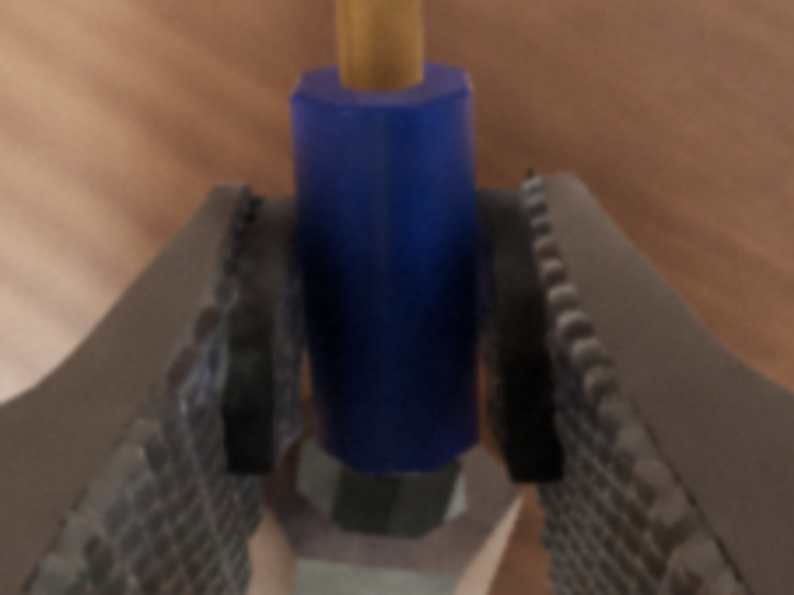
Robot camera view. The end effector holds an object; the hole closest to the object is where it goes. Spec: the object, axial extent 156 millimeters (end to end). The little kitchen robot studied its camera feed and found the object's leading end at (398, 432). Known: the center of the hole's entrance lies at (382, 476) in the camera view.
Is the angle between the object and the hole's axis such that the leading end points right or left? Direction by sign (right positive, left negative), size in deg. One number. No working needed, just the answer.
13

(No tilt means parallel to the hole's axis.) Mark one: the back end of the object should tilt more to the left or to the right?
right

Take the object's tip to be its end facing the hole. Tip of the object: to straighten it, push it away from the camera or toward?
Away

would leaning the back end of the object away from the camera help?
no
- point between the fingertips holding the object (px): (390, 241)
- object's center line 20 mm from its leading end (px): (389, 251)
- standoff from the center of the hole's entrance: 6.3 mm
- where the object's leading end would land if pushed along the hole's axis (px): (387, 475)
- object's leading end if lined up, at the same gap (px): (392, 433)
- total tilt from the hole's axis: 15°
